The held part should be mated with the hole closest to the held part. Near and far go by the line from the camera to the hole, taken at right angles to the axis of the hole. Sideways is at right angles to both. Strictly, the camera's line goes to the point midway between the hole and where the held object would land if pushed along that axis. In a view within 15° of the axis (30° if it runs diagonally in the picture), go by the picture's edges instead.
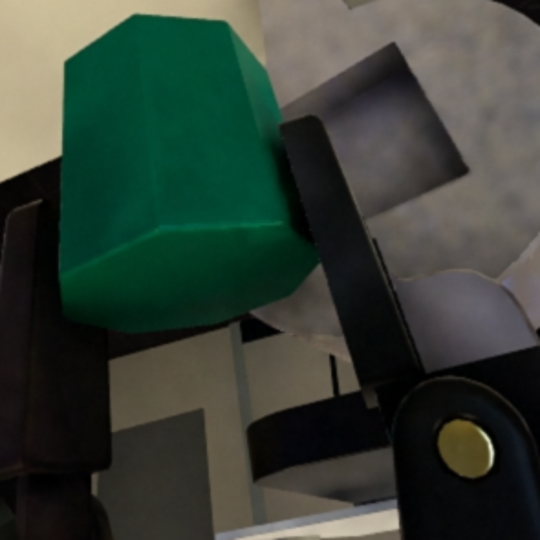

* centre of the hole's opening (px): (345, 141)
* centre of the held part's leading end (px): (233, 214)
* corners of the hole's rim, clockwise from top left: (261, 119), (394, 40), (471, 172), (291, 253)
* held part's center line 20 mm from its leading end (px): (174, 175)
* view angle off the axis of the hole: 41.2°
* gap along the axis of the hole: 17.9 mm
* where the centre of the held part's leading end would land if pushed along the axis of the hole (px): (278, 246)
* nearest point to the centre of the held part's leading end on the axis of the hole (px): (309, 97)
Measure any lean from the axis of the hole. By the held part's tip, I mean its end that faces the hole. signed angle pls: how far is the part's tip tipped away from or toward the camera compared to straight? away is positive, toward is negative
+8.2°
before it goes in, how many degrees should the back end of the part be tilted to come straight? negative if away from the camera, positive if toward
-8.2°
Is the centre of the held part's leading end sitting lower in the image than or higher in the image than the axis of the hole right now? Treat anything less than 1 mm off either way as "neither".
lower
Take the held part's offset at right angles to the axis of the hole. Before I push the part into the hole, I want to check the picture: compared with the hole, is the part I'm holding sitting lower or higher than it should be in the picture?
lower
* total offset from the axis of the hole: 29.2 mm
